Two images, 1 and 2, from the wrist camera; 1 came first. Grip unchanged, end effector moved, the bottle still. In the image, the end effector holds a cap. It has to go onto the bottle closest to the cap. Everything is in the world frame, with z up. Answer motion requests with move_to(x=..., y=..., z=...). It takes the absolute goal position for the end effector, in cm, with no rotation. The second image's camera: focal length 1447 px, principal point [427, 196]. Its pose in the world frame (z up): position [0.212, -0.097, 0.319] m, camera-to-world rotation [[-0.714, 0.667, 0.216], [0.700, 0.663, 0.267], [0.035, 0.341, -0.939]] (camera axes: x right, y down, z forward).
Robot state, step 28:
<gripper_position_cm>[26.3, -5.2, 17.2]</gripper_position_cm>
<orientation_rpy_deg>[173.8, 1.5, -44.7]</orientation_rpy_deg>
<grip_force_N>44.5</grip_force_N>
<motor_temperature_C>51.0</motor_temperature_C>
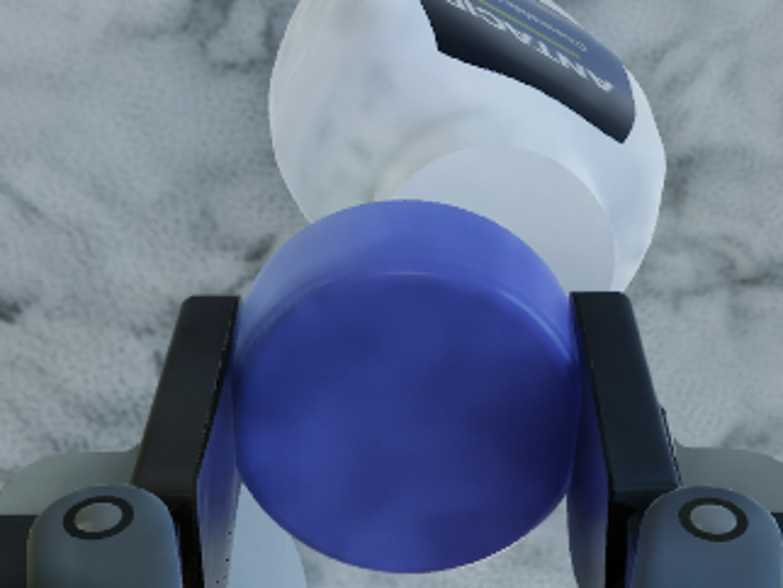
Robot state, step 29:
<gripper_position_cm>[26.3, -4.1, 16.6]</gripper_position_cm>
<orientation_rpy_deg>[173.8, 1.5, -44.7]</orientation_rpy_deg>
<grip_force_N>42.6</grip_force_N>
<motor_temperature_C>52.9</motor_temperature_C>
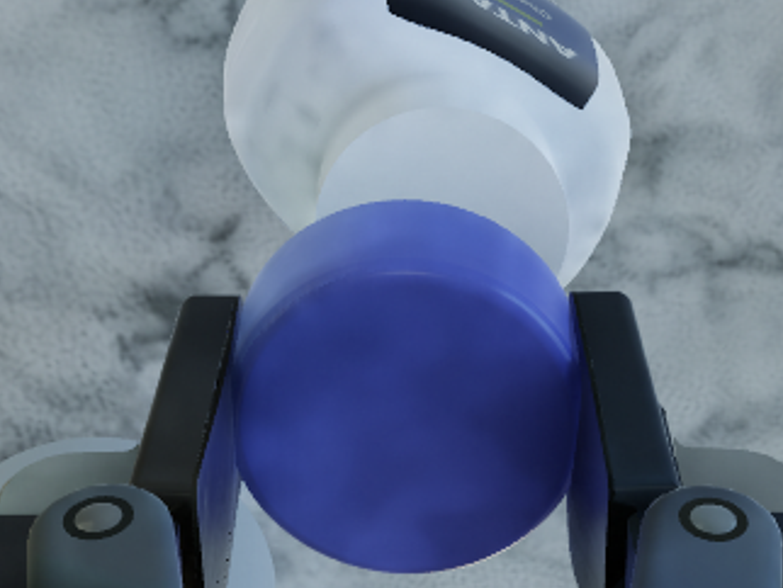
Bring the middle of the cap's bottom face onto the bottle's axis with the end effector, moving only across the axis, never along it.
move_to(x=25.8, y=-3.8, z=16.6)

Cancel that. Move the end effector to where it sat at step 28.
move_to(x=26.3, y=-5.2, z=17.2)

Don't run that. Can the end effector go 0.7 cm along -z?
move_to(x=26.3, y=-4.1, z=15.9)
